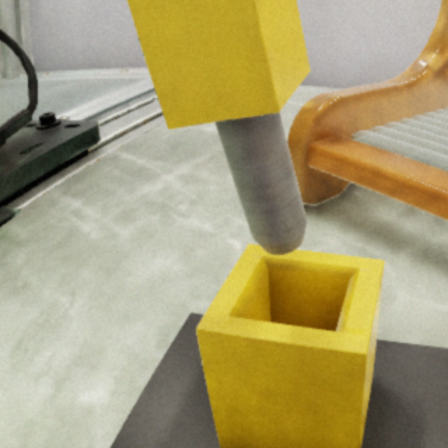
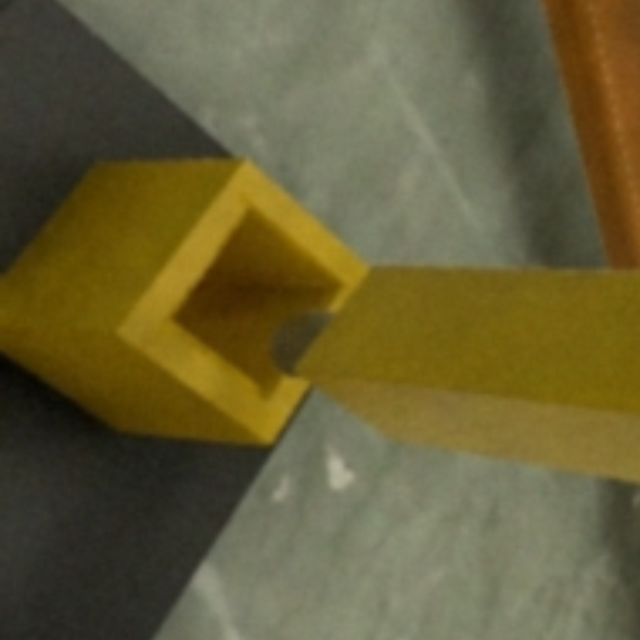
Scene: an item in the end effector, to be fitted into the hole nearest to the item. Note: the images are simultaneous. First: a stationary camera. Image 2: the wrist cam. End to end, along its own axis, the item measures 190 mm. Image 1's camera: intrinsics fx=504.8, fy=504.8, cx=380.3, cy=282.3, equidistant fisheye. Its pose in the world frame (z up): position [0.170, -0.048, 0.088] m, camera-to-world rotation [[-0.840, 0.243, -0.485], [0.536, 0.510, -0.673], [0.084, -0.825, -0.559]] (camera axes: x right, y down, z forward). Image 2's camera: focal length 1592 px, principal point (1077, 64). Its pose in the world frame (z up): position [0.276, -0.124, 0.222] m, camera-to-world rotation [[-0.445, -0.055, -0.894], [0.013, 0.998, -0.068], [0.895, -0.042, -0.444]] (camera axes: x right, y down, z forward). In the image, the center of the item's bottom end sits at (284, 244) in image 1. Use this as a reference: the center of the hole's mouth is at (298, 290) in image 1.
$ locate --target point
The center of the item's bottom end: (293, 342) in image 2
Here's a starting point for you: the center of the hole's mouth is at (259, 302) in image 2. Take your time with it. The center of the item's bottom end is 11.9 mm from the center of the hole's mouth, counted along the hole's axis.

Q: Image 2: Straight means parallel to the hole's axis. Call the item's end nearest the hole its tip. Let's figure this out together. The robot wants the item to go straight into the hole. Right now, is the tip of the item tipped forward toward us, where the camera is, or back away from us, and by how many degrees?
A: Back away from us, 14 degrees.
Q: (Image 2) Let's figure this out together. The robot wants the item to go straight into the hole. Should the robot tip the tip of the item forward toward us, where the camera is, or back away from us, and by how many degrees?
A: Forward toward us, 14 degrees.
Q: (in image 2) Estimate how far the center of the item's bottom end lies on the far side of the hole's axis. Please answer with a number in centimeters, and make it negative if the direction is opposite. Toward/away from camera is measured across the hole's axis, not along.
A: -0.35
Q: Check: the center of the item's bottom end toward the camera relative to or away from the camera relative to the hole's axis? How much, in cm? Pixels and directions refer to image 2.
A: 0.35 cm toward
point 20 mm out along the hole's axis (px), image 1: (298, 176)
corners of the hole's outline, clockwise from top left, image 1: (264, 257), (356, 269), (340, 329), (232, 314)
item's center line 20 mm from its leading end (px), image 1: (246, 113)
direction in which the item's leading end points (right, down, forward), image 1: [0.13, 0.75, 0.65]
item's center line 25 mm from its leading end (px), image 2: (394, 353)
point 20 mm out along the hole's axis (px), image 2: (370, 306)
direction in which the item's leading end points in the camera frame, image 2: [-0.76, 0.07, 0.65]
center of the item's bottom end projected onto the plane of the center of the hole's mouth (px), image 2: (228, 339)
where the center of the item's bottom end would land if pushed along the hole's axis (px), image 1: (286, 311)
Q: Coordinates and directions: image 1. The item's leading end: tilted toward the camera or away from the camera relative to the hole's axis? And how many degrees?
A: 5° away
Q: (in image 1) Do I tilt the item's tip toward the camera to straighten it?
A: Yes.
